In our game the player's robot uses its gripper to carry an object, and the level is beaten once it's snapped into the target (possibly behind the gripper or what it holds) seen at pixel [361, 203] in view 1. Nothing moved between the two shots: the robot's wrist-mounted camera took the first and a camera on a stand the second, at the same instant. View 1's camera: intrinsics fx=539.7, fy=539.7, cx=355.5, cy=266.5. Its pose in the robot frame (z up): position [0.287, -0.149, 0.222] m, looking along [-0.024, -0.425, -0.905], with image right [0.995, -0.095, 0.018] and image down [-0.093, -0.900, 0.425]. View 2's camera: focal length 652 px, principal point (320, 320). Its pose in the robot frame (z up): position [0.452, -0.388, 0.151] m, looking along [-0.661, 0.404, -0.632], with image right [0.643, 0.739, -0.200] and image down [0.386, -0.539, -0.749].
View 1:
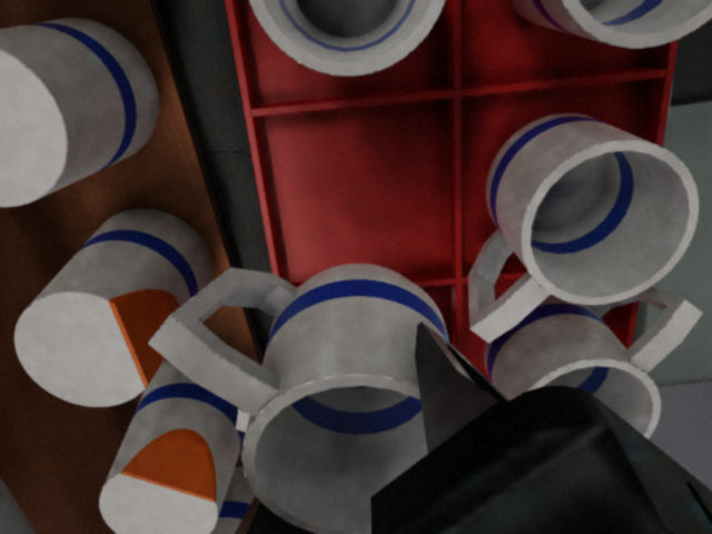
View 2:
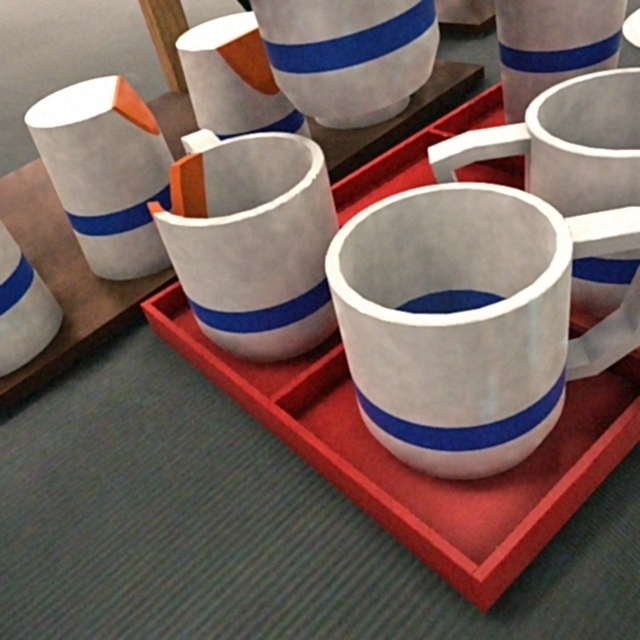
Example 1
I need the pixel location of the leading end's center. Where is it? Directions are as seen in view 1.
(358, 326)
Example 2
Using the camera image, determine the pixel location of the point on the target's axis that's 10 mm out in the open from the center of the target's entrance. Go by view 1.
(361, 211)
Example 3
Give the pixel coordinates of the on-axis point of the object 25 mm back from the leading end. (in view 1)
(358, 375)
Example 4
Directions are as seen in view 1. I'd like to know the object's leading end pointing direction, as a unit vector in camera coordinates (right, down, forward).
[0.00, -0.48, 0.88]
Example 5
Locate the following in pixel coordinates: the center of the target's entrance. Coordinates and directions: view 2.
(434, 187)
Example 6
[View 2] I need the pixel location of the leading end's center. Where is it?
(361, 84)
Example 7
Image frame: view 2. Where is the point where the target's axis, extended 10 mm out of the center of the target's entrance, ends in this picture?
(432, 165)
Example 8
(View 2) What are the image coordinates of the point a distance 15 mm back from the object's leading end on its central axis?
(351, 40)
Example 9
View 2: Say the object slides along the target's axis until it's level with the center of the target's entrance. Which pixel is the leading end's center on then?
(383, 214)
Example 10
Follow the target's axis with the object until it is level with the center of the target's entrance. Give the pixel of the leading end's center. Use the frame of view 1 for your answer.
(355, 261)
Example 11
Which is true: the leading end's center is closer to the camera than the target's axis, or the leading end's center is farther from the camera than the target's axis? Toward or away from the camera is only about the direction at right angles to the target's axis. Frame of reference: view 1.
farther
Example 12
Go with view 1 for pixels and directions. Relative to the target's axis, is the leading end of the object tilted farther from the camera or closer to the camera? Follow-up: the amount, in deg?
4 degrees closer
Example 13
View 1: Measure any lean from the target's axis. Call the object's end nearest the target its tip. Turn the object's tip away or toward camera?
away
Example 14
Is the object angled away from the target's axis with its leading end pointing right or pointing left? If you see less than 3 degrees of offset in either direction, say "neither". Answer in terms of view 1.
neither
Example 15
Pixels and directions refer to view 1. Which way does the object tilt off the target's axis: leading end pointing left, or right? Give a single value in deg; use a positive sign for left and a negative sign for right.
-1
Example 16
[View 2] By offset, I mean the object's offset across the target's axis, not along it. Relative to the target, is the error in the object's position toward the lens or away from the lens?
Toward the lens
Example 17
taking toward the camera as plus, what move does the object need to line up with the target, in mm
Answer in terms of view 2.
-14 mm
